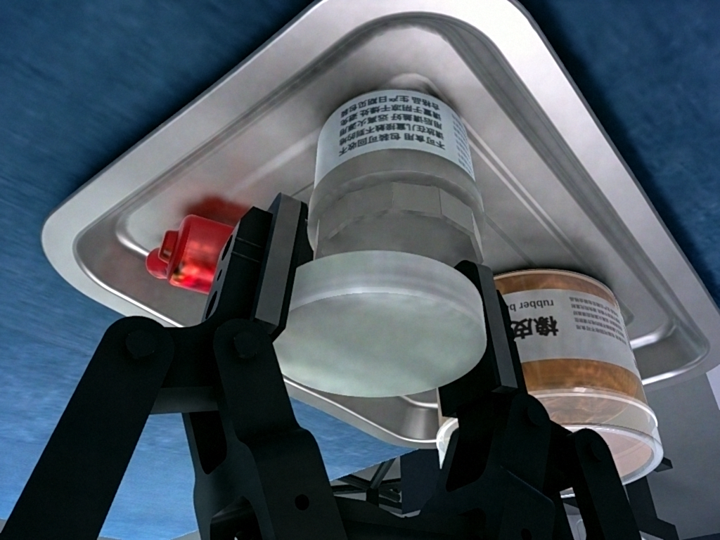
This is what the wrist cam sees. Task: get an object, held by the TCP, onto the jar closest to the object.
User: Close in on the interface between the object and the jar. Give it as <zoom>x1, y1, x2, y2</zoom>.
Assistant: <zoom>170, 80, 570, 480</zoom>
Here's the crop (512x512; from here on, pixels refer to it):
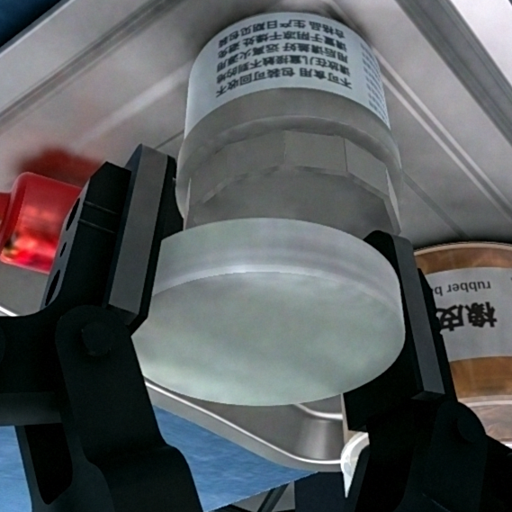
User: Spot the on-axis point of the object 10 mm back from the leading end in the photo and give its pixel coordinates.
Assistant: (261, 345)
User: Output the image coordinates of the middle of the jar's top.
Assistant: (290, 237)
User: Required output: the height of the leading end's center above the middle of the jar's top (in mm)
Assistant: 19.4 mm
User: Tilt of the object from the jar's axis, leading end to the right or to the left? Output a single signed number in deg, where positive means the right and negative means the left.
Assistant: 0
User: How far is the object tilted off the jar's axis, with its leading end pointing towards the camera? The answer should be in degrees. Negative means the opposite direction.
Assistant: +1
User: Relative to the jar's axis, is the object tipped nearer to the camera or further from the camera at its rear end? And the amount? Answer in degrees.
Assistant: further, 1°
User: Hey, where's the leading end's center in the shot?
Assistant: (260, 298)
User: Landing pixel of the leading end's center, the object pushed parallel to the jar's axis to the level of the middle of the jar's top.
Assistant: (259, 218)
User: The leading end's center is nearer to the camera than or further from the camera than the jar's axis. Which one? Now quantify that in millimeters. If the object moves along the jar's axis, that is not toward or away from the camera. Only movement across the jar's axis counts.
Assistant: nearer, 6.7 mm
